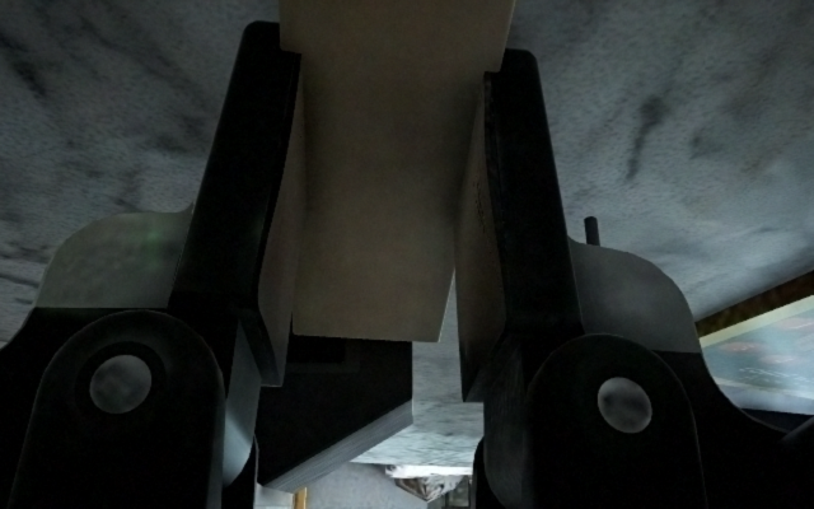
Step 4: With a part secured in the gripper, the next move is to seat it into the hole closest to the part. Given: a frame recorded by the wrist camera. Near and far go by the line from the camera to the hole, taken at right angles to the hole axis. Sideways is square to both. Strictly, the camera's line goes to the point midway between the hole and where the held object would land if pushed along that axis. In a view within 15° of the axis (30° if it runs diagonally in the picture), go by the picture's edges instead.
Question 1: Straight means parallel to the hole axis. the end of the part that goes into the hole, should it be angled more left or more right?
right
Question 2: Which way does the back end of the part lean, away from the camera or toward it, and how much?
Away from the camera, 17.4 degrees.
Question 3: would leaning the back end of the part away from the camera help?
no
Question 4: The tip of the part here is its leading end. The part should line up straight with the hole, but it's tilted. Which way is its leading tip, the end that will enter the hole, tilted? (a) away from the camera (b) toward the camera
b
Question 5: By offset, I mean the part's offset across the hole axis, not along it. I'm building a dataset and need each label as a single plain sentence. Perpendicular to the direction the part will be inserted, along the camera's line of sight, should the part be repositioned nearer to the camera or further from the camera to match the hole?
It should be repositioned further from the camera.
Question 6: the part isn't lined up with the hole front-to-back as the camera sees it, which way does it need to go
back, away from the camera
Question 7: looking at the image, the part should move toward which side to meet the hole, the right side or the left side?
the left side
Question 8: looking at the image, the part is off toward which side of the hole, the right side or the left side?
the right side
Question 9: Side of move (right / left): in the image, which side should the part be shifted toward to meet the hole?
Left
